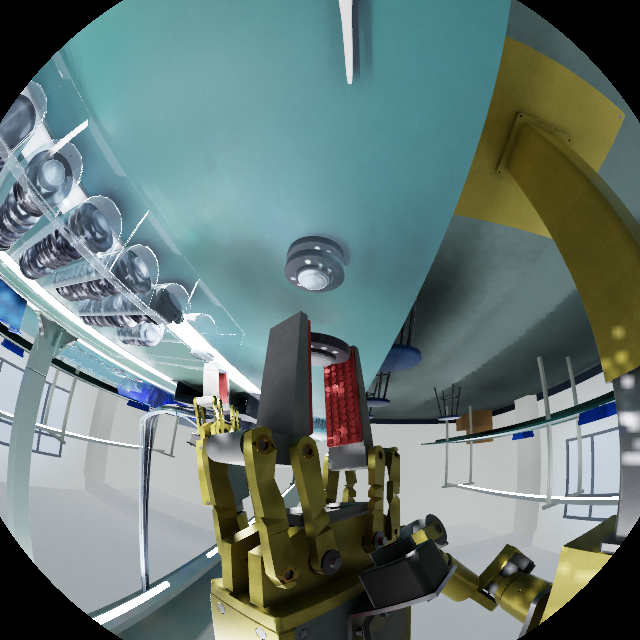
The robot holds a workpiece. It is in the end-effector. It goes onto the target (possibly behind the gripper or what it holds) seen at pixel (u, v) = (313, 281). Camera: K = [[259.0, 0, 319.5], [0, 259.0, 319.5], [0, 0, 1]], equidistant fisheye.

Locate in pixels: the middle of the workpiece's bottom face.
(317, 345)
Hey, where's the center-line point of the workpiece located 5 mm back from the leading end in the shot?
(316, 353)
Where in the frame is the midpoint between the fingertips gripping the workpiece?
(317, 343)
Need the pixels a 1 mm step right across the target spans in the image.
1.7
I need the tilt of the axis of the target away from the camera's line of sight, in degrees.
53.9 degrees
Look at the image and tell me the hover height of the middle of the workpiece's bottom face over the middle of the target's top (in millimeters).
34.6 mm
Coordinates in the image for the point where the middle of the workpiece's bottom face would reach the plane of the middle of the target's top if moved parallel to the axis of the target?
(323, 293)
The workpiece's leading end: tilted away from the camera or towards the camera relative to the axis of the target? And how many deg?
Towards, 2.9 degrees
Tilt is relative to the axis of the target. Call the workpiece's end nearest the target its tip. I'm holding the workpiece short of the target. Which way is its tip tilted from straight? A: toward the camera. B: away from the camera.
A
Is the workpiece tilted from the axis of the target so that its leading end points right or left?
Right
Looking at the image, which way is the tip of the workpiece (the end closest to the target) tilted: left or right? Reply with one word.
right
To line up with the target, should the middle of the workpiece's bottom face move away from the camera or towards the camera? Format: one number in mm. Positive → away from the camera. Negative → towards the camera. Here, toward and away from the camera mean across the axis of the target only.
-10.3
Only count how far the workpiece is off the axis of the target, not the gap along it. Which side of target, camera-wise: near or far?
Far.
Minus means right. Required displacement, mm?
6.7 mm
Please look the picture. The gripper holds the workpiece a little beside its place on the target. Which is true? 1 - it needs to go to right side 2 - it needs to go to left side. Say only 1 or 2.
2
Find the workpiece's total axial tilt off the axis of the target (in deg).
4.4 degrees
